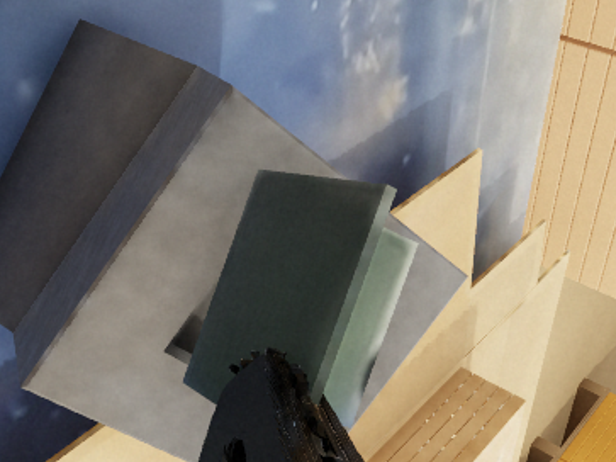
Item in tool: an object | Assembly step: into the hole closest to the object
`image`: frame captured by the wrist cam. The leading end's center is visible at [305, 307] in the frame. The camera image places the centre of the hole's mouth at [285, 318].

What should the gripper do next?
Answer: Swing the object's back end 11° left and 9° down in the image, pivoting on its leading end. Roll it 11° clockwise, as seen from its back end. Shift the object 5.0 mm right and 16.5 mm down in the image. Then push it straight in.

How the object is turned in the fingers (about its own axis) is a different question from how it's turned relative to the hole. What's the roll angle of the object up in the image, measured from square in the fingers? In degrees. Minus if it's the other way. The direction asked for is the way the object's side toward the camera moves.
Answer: 2

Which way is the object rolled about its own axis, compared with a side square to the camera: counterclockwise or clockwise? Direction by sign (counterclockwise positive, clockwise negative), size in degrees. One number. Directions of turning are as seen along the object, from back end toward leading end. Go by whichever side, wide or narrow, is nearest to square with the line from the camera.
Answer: 0

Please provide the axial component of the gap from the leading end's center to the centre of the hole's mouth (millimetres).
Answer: 30.2

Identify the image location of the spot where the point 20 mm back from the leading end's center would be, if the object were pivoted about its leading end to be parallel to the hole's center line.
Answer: [341, 345]

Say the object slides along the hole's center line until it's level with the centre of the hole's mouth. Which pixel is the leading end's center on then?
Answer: [262, 261]

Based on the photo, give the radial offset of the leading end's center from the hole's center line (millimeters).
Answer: 17.2

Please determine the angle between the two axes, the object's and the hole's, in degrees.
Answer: 14
